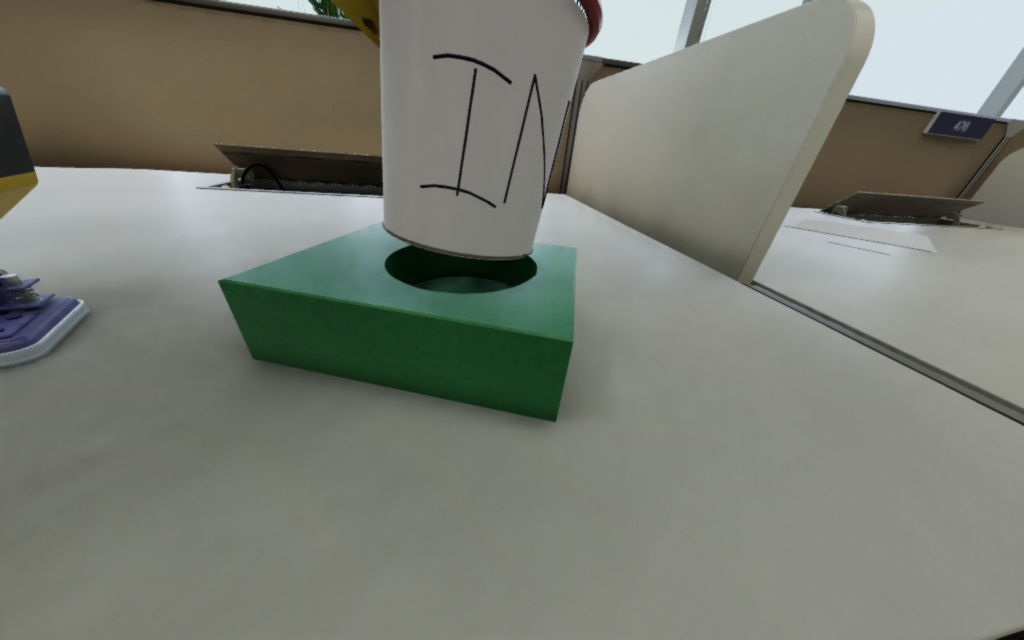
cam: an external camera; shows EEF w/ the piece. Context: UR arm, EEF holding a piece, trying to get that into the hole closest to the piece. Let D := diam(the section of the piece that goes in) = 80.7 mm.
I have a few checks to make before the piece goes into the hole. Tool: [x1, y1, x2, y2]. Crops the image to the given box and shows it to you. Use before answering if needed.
[260, 0, 680, 420]
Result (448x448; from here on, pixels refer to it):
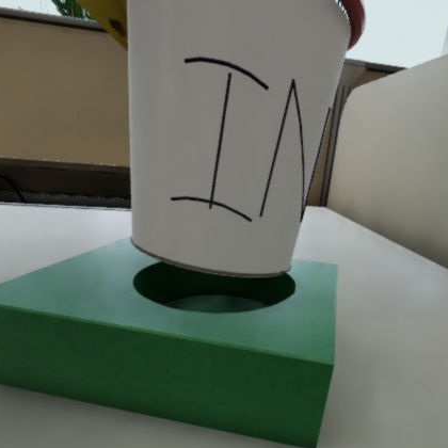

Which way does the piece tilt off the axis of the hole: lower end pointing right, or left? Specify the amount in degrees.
Left, 8 degrees
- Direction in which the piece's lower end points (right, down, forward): [-0.20, 0.87, 0.45]
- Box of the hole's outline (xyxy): [133, 255, 295, 312]
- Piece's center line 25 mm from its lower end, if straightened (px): [214, 200]
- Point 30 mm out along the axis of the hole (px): [217, 219]
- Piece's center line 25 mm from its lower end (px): [221, 201]

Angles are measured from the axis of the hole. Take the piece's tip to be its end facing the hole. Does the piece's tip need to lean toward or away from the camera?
It needs to lean away from the camera.

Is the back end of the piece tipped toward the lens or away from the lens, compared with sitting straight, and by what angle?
Away from the lens, 2°
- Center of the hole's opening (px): [217, 278]
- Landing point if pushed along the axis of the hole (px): [215, 278]
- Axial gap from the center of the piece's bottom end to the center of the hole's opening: 13.5 mm
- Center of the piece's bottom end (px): [214, 253]
